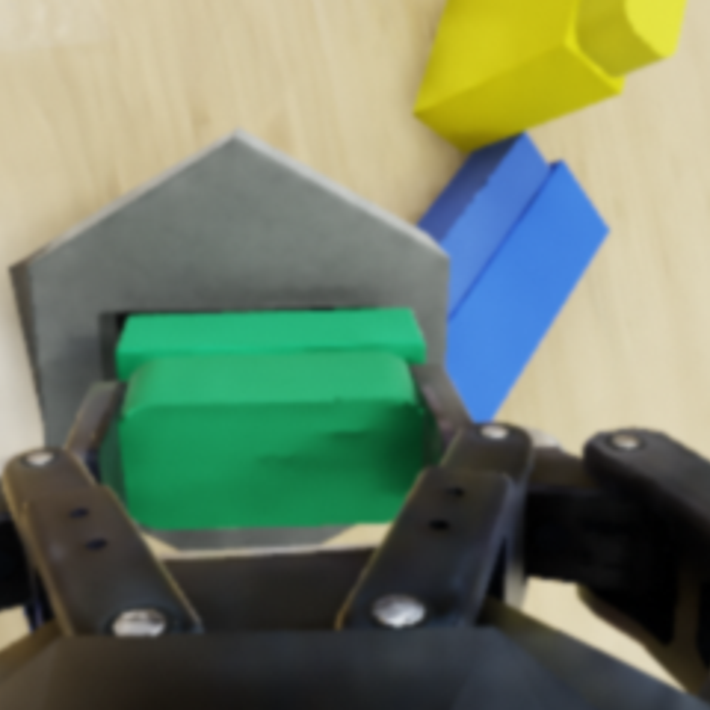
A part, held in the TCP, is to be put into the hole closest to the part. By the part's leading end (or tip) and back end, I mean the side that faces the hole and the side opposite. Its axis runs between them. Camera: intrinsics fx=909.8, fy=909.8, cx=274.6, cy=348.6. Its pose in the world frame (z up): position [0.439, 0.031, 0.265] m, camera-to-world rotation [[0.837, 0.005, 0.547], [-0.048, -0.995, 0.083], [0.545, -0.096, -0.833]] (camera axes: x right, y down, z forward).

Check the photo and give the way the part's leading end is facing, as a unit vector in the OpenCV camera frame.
[-0.02, -0.41, 0.91]

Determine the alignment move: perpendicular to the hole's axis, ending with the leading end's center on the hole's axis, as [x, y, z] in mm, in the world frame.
[-5.2, -2.5, -4.7]

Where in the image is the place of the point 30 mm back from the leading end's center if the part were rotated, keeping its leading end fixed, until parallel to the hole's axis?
[272, 425]

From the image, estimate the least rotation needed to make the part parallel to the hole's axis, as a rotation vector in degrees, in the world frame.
[-6, 0, -4]

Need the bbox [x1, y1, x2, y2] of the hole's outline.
[97, 306, 382, 446]

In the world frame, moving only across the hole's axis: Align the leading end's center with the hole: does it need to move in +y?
No

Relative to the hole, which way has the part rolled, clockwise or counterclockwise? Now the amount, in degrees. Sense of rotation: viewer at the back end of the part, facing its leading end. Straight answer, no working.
0°

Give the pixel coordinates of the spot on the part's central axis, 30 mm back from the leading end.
[273, 441]

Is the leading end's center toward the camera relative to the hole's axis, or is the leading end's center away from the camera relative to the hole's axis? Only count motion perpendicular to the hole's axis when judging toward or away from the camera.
Toward

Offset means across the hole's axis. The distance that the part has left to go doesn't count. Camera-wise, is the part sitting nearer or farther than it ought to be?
nearer

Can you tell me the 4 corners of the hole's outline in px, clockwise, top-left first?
[97, 312], [382, 306], [379, 441], [108, 446]

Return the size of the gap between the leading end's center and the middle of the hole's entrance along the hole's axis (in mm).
7 mm

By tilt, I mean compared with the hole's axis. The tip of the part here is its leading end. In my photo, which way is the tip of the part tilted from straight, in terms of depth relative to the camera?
Toward the camera

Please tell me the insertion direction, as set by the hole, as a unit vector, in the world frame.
[0.51, 0.38, -0.77]

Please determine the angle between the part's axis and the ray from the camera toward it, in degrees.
26°

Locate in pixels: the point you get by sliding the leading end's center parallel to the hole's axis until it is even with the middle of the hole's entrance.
[270, 365]

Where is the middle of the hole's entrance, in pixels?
[242, 378]

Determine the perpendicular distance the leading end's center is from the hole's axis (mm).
7 mm
